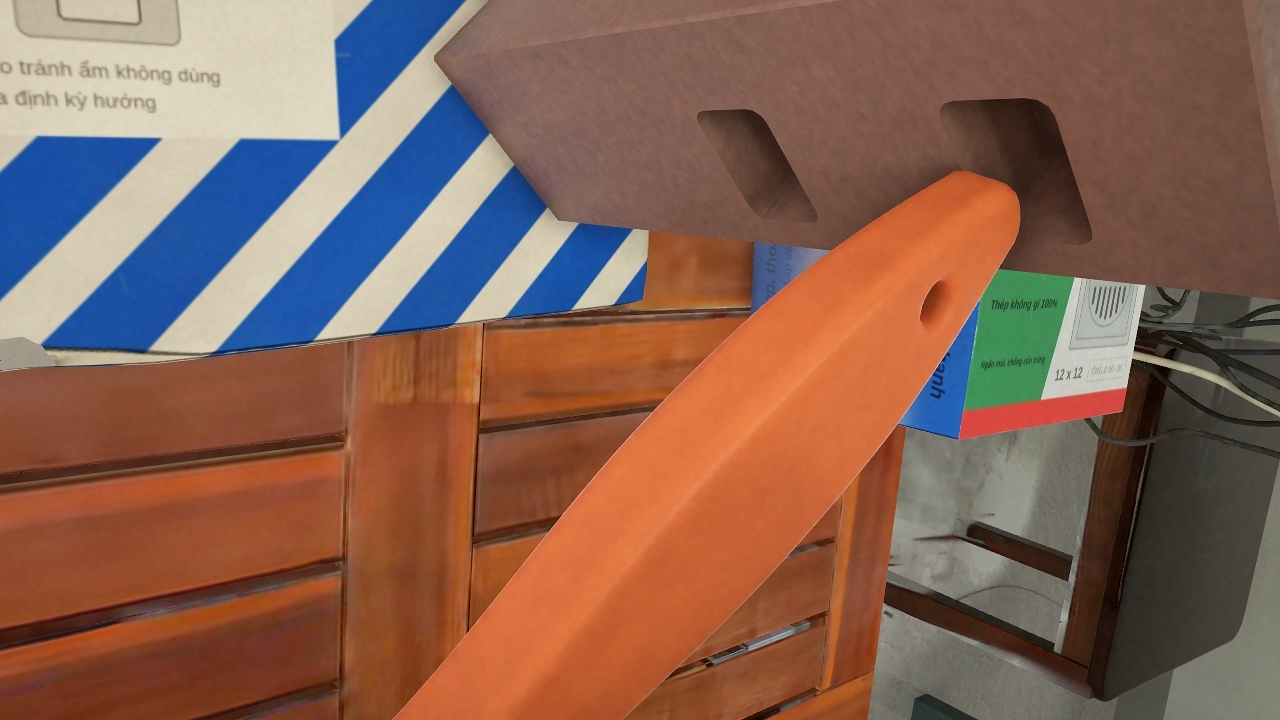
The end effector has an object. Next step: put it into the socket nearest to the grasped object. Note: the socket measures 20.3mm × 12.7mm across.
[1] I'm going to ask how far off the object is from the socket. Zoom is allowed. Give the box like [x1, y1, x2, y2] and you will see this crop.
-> [520, 40, 1200, 720]
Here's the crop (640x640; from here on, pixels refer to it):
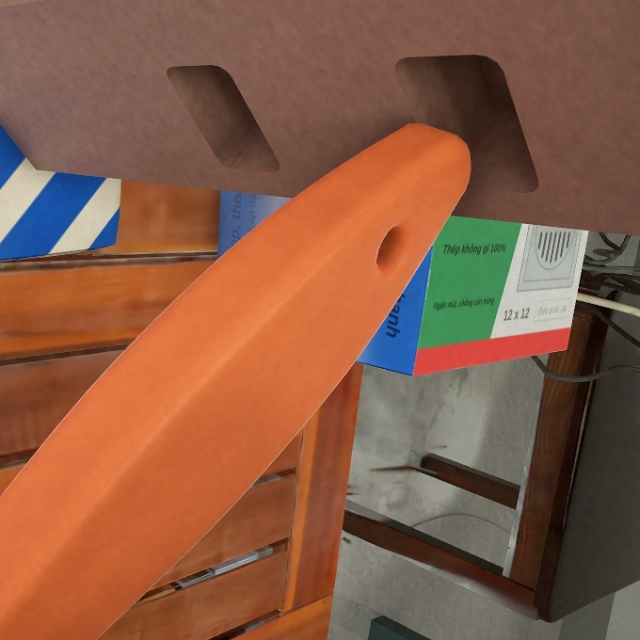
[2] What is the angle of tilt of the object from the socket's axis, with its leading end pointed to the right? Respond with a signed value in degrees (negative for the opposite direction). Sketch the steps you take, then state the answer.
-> Leading end at (448, 144)
50 mm back along its center line: (153, 460)
If it were straight, that would be at (212, 499)
The difference has a component of 72.9 px to the left
At about 9.98 px/mm, that's 72.9 / 9.98 = 7.3 mm
Its back end leans asin(7.3 / 50) = 8° that way, so its leading end points to the right
So: 8
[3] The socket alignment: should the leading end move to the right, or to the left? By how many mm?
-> 0.7 mm right
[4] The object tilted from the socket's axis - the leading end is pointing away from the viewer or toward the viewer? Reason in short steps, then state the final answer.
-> If it were straight, the object would be seen about 52° from end-on
It's seen about 58° from end-on
Its back end leans 58 - 52 = 6° away from the viewer, so its leading end points toward the viewer
So: toward
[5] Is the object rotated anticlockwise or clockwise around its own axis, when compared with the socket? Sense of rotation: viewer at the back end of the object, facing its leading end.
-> clockwise
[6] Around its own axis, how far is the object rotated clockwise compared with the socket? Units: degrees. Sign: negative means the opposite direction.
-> 10
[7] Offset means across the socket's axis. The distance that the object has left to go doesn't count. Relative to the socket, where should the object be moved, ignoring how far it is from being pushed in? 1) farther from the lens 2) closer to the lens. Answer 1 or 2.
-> 2
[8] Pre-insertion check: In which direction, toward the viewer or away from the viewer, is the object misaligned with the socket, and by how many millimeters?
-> Away from the viewer, 2.5 mm
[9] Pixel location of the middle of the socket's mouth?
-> (466, 127)
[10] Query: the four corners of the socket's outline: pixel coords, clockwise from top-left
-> (388, 57), (497, 53), (543, 194), (442, 186)
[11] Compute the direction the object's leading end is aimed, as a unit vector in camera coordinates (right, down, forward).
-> [0.69, -0.70, 0.18]
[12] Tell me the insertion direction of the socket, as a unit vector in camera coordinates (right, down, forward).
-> [0.58, -0.75, 0.31]
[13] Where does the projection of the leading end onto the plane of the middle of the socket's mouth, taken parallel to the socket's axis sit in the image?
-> (453, 136)
